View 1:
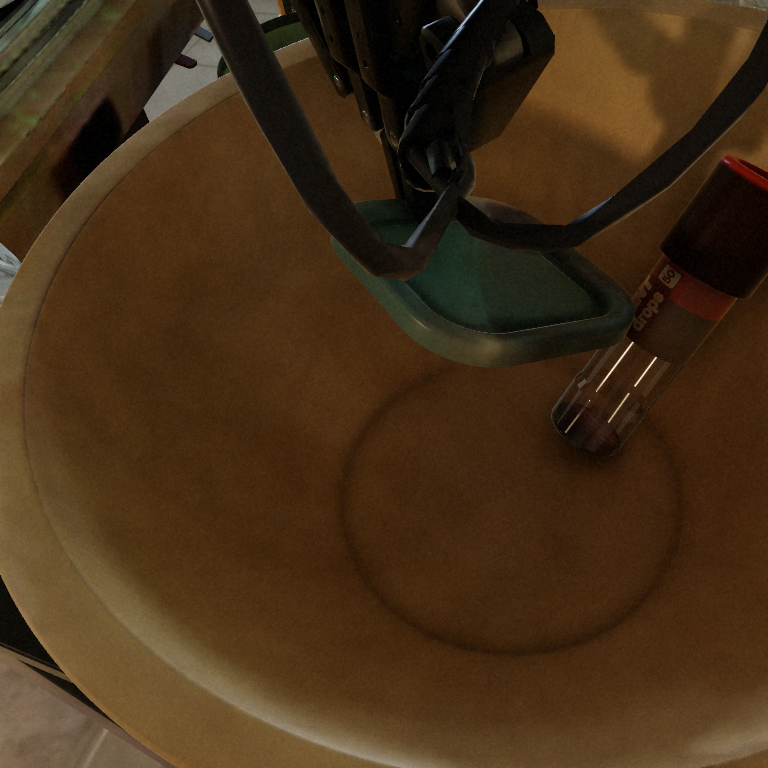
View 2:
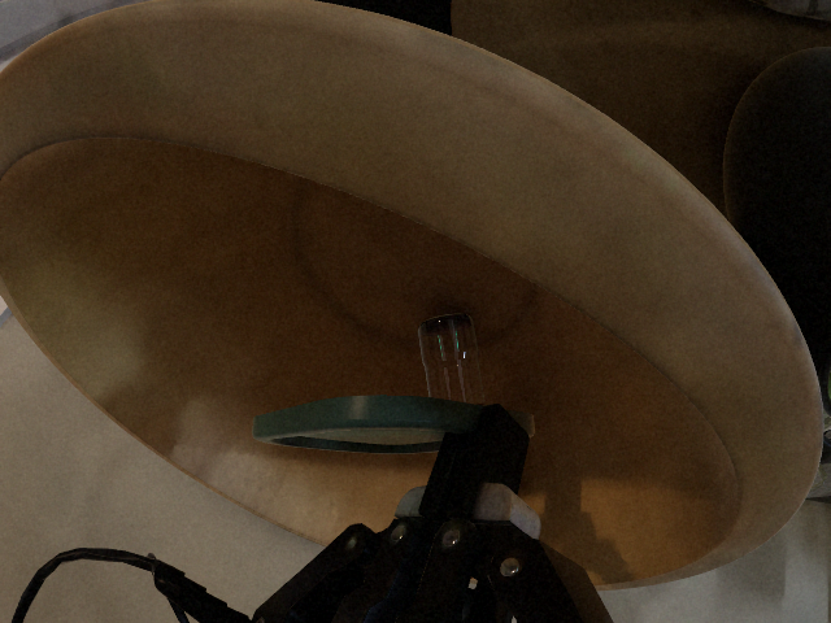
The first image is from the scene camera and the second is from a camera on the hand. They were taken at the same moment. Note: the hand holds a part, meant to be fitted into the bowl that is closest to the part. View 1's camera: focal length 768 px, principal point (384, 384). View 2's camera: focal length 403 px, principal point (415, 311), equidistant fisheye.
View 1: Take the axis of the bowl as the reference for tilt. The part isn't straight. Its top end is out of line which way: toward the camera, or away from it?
away

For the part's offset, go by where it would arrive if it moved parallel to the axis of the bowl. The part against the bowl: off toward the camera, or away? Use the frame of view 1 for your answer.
away

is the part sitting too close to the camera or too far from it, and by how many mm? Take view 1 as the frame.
too far from the camera, 26.2 mm

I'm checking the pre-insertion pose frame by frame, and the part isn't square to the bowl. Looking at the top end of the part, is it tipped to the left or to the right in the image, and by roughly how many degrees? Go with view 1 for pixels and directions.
To the right, about 21°

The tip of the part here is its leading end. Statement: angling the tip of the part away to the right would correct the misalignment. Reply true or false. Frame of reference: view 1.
true

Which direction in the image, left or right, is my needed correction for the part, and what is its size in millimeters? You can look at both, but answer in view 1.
Right, 6.8 mm

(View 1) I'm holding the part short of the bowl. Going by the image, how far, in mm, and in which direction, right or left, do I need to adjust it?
6.8 mm, right

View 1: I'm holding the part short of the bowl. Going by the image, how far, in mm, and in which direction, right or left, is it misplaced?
6.8 mm, left
